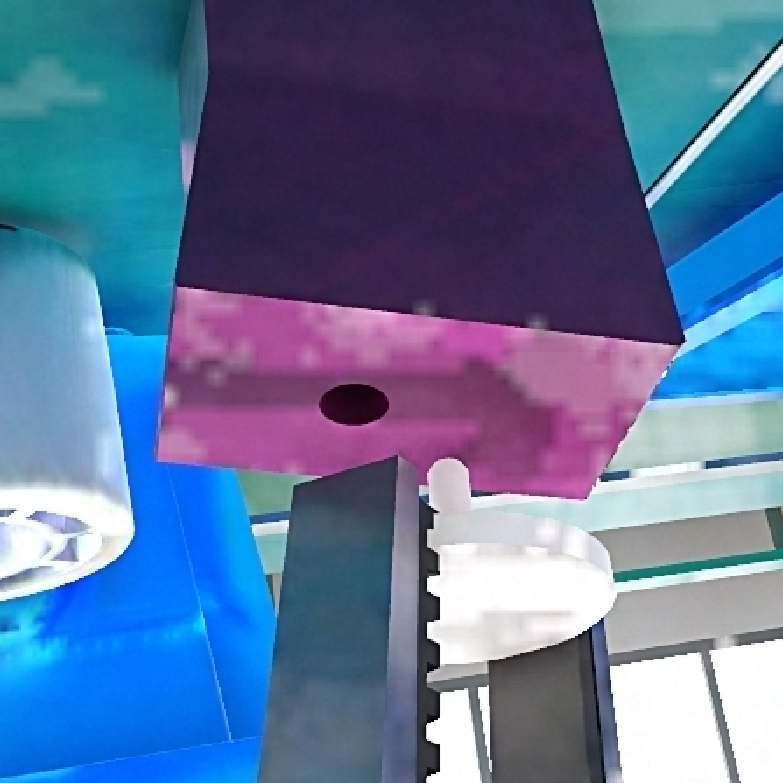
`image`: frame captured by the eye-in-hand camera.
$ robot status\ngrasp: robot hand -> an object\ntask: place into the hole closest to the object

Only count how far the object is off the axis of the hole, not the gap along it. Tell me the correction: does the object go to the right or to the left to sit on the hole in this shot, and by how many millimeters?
To the left, 10.1 millimeters
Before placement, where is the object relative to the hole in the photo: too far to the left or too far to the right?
It's too far to the right.
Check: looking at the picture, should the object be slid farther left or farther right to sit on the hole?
Farther left
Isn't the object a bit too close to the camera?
No
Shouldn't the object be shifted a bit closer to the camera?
Yes
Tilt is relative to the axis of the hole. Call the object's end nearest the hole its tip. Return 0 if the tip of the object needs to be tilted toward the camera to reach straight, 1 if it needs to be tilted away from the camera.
1
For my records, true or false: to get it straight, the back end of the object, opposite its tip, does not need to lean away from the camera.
True
